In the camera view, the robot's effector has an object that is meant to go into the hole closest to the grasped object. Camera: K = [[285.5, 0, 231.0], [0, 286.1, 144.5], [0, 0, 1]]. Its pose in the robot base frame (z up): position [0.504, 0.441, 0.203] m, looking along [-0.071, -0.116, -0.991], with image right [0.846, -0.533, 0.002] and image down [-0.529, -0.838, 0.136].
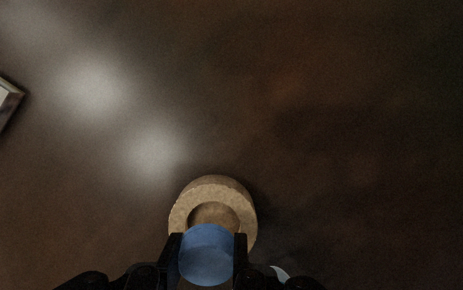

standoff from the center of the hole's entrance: 0.0264 m
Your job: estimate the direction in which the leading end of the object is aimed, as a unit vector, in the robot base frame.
[0.17, 0.24, -0.96]
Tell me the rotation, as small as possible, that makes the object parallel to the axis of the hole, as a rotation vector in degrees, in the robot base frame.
[-14, 10, 0]
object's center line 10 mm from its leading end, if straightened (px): (207, 253)
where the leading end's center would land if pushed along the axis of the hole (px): (211, 225)
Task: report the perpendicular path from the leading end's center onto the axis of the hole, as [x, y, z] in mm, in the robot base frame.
[-0.5, -2.1, 0.0]
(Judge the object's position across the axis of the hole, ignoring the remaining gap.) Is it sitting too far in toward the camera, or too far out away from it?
Too far in toward the camera
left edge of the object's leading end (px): (181, 241)
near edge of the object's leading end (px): (212, 222)
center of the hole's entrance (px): (212, 227)
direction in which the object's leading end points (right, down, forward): [0.02, -0.42, 0.91]
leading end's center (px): (208, 244)
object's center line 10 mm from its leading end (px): (206, 258)
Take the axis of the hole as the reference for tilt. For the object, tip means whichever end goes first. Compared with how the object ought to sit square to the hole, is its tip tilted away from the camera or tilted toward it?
Toward it
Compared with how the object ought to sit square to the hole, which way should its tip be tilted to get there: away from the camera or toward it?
Away from the camera
